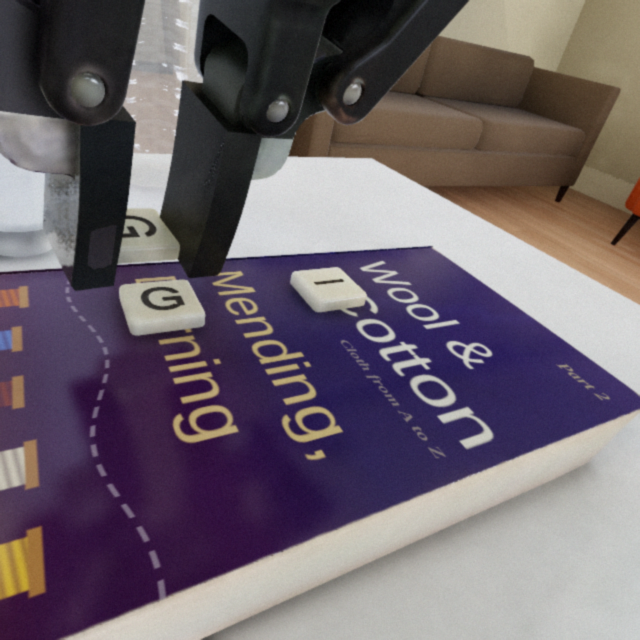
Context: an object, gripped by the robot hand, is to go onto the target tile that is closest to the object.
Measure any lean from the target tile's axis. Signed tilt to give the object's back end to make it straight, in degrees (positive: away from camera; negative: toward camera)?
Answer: +5°
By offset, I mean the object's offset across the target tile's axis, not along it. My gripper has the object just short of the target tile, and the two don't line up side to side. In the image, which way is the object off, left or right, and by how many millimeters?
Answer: Left, 7.5 mm
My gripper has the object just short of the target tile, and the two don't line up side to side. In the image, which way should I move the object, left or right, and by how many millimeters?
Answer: Right, 7.5 mm
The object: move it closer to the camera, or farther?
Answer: Closer
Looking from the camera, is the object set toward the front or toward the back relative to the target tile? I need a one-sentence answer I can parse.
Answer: It is set toward the back.
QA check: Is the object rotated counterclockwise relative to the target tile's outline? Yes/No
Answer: Yes
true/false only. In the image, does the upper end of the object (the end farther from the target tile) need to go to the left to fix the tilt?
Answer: true
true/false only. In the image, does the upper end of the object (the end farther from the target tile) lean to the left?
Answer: false
